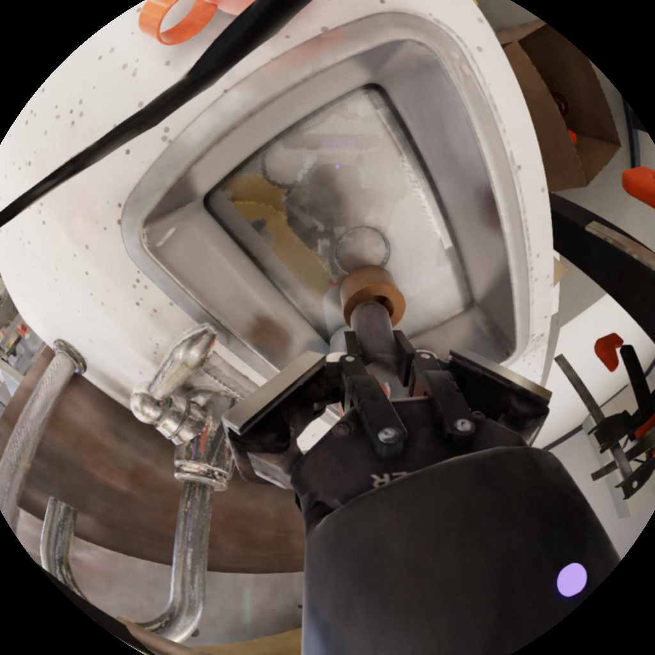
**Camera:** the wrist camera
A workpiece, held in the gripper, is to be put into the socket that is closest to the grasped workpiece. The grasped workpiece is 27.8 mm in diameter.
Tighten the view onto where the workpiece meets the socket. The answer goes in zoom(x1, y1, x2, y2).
zoom(300, 260, 430, 390)
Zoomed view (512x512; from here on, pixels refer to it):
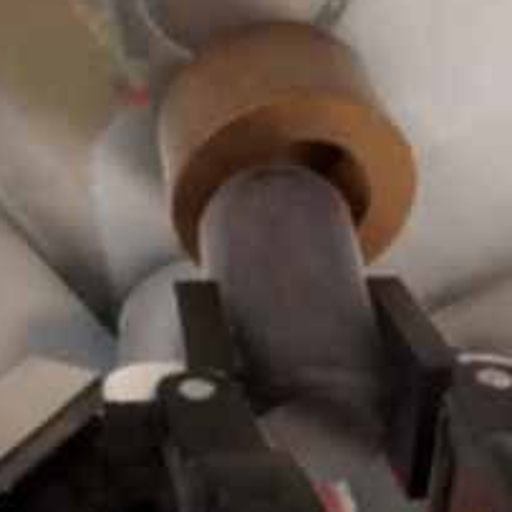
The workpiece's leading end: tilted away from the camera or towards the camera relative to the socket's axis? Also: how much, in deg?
0°
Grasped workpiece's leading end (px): [272, 214]
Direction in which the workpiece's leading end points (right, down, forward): [0.01, -0.67, 0.74]
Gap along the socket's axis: 1.9 mm
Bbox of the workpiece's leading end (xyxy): [206, 160, 338, 263]
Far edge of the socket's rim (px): [312, 256]
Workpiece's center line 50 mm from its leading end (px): [308, 423]
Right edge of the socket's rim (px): [369, 181]
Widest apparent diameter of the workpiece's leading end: 133 px
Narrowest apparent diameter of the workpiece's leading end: 102 px
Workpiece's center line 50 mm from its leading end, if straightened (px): [328, 418]
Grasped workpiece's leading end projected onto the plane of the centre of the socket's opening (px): [270, 208]
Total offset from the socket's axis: 5.0 mm
